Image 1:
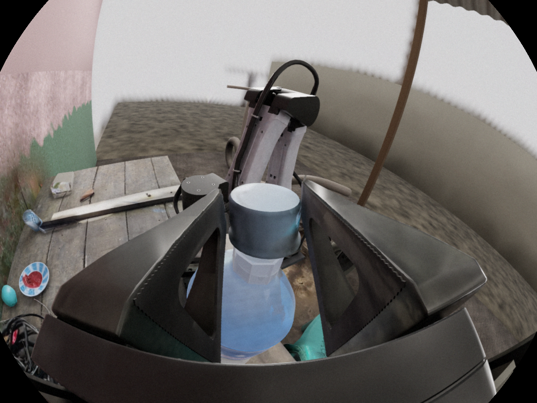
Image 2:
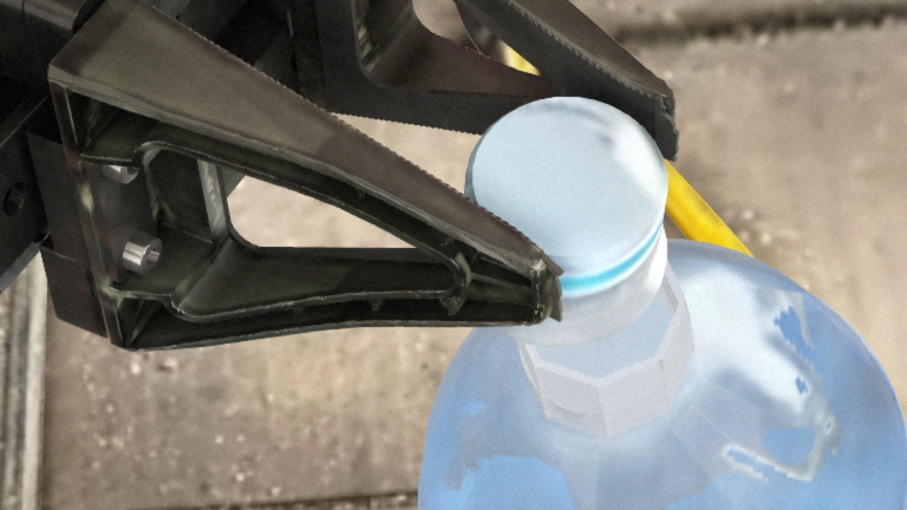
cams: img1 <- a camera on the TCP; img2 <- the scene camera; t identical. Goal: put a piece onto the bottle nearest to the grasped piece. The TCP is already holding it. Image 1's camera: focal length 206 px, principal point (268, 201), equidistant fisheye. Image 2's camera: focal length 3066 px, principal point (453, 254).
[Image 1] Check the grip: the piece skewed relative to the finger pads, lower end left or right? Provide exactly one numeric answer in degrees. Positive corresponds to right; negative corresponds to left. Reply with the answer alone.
-7
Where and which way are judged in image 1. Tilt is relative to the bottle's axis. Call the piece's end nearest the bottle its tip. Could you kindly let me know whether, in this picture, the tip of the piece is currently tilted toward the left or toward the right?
The tip is tilted toward the right.
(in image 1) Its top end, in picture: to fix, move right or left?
right
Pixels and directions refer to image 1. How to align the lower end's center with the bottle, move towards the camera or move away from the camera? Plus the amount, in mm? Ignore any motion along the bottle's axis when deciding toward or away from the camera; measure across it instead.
Away, 6.0 mm
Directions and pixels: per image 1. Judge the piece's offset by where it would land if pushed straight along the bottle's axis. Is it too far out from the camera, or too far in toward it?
Too far in toward the camera, 6.0 mm.
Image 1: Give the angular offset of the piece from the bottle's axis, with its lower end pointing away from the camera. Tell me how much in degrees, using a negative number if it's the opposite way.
-6
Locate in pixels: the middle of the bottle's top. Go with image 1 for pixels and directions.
(260, 245)
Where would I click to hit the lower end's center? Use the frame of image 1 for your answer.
(264, 235)
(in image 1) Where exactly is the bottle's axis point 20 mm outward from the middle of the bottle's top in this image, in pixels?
(267, 215)
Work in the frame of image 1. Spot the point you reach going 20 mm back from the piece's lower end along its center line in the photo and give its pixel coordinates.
(268, 197)
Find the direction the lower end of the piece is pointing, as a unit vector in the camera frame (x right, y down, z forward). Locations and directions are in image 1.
[-0.08, 0.89, 0.44]
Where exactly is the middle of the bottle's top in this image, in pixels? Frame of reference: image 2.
(596, 307)
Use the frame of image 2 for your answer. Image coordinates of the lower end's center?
(557, 253)
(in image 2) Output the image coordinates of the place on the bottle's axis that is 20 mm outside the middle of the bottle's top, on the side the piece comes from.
(586, 249)
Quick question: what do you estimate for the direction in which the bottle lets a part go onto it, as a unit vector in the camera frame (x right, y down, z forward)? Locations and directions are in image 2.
[0.12, 0.46, 0.88]
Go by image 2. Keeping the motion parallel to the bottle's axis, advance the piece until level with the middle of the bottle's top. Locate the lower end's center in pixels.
(565, 289)
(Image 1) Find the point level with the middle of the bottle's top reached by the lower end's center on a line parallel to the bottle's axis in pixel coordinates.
(259, 253)
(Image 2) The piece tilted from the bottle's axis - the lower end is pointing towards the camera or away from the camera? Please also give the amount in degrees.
0°
